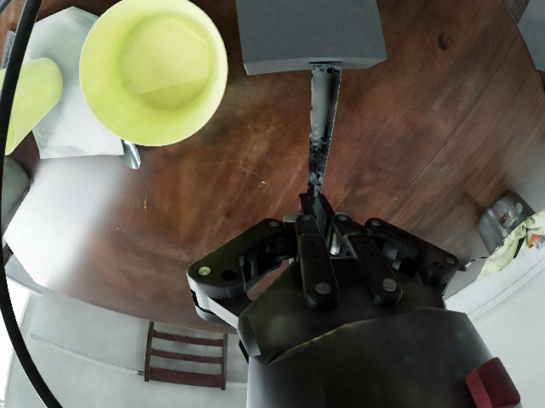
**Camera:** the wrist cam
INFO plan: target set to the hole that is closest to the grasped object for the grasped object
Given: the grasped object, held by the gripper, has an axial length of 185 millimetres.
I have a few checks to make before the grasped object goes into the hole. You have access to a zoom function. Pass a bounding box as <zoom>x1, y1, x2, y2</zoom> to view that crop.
<zoom>250, 40, 380, 170</zoom>
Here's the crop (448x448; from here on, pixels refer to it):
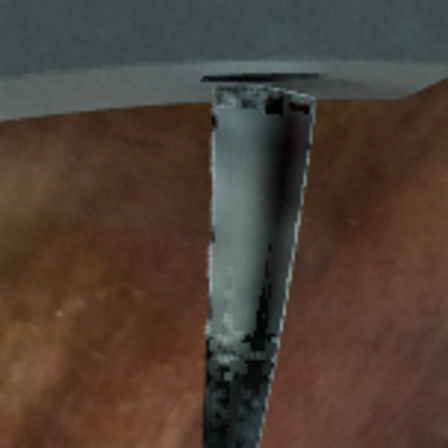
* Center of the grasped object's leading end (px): (264, 85)
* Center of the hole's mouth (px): (263, 78)
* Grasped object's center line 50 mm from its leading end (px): (241, 356)
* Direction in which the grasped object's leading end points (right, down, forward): [0.03, -0.86, -0.50]
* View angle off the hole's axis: 77°
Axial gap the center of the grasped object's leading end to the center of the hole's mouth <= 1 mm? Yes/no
Yes
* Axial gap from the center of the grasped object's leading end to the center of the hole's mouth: 1.0 mm
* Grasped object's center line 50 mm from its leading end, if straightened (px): (293, 365)
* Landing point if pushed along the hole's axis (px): (263, 80)
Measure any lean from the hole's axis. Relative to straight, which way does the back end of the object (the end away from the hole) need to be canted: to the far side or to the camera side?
Camera side
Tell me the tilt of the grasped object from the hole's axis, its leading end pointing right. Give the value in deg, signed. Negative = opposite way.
11
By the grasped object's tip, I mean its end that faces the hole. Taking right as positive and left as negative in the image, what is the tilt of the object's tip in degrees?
11°
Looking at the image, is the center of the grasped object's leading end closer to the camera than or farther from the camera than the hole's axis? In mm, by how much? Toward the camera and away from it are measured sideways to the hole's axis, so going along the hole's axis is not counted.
Unclear from this view: somewhere between 4.0 mm closer and 6.0 mm farther. I'd look again from closer, or from another side.
